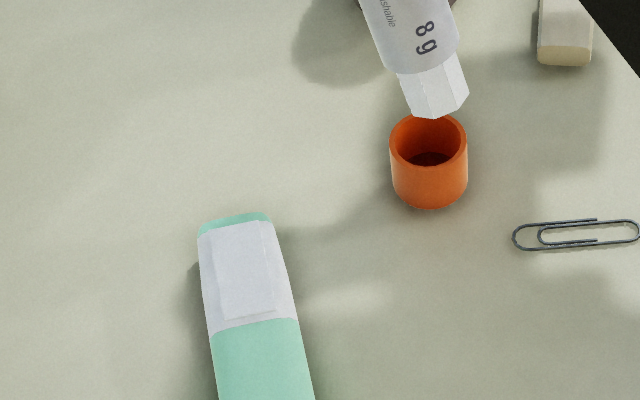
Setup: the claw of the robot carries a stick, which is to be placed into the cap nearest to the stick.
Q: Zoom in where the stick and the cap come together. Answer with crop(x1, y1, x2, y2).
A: crop(310, 0, 540, 230)
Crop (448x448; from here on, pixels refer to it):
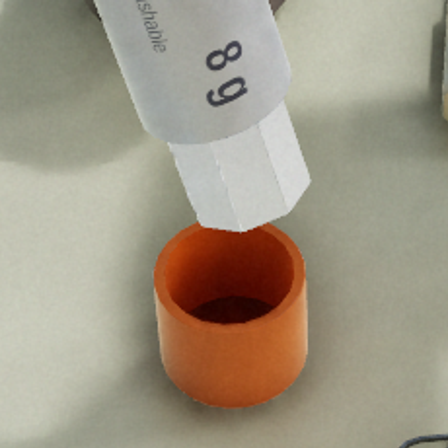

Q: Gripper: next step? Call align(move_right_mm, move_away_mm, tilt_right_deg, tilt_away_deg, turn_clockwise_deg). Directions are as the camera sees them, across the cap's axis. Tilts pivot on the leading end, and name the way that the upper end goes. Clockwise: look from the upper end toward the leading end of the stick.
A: align(-3.4, 1.7, 13, -11, 0)
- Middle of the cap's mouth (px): [229, 273]
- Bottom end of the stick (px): [249, 190]
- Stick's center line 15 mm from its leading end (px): [218, 103]
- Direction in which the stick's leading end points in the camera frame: [0.33, 0.70, 0.63]
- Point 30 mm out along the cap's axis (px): [220, 129]
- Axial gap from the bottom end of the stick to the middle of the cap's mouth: 19.4 mm
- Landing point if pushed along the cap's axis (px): [254, 281]
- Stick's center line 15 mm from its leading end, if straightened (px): [245, 114]
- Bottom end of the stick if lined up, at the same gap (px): [223, 182]
